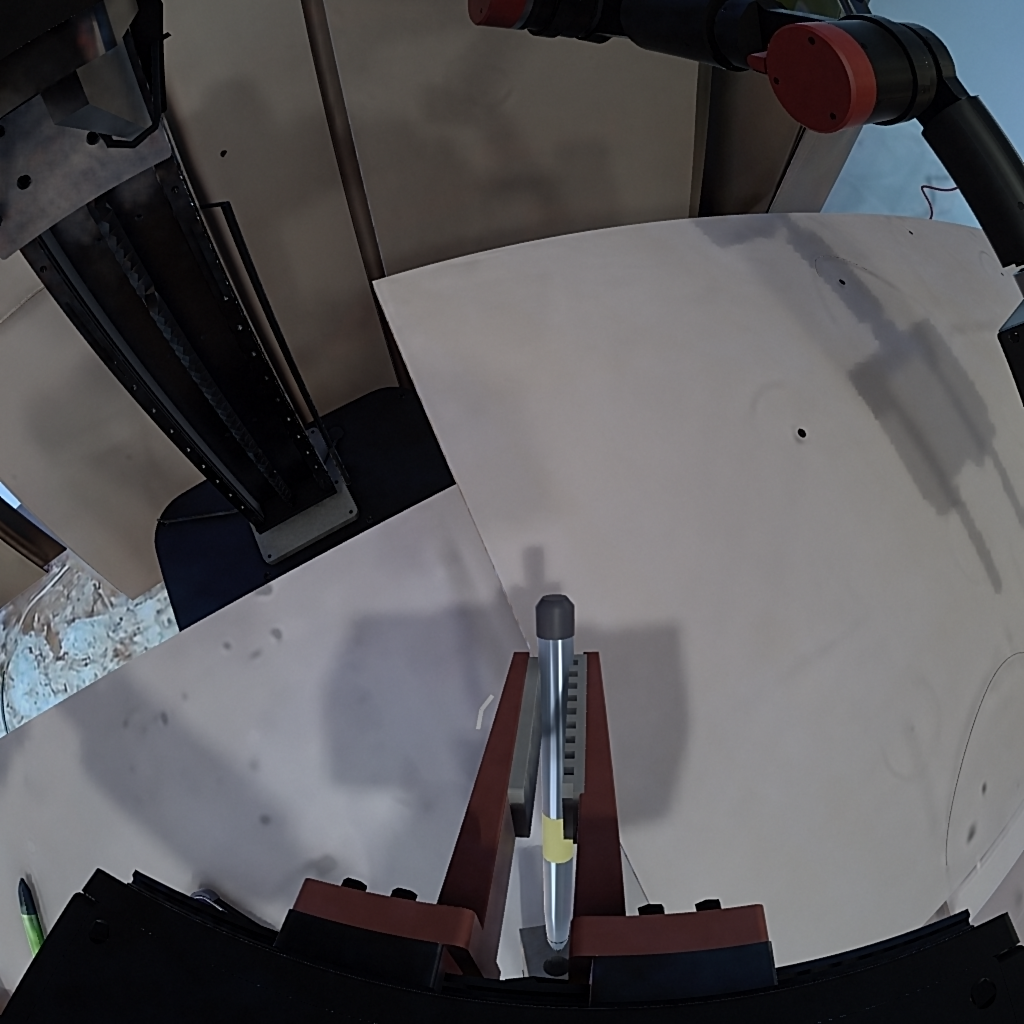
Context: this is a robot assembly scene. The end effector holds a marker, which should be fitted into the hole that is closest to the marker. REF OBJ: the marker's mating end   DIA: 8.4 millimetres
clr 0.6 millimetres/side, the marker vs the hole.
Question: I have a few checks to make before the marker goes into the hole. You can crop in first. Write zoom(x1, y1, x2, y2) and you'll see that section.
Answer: zoom(510, 900, 610, 1000)
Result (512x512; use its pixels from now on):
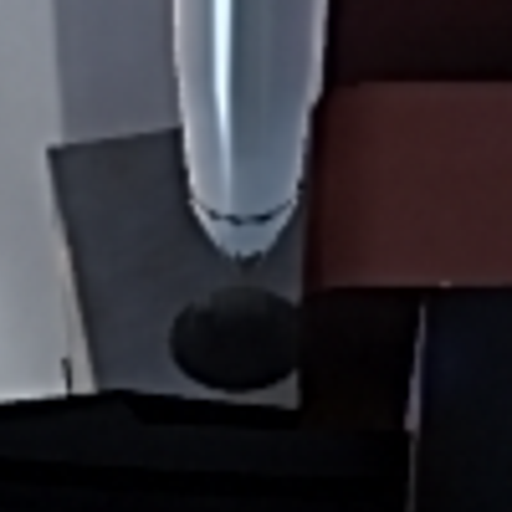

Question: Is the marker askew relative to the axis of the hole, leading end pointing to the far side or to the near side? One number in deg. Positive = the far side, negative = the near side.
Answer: -3

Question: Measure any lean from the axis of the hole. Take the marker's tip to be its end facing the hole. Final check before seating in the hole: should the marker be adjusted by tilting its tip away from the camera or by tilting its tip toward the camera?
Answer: It should be adjusted by tilting its tip 3° away from the camera.

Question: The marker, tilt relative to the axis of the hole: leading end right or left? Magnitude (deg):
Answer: 1° left

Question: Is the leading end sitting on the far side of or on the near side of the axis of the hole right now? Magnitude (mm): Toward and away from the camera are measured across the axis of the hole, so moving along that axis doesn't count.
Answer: 0.1 mm to the near side
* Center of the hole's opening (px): x=239, y=339
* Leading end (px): x=243, y=264
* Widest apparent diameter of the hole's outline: 144 px
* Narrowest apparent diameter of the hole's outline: 106 px
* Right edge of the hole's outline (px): x=311, y=335
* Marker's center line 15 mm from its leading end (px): x=244, y=139
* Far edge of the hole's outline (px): x=238, y=286
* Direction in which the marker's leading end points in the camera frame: [0.04, 1.00, 0.08]
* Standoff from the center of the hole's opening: 11.0 mm
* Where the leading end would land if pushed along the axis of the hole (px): x=245, y=339
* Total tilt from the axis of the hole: 3°
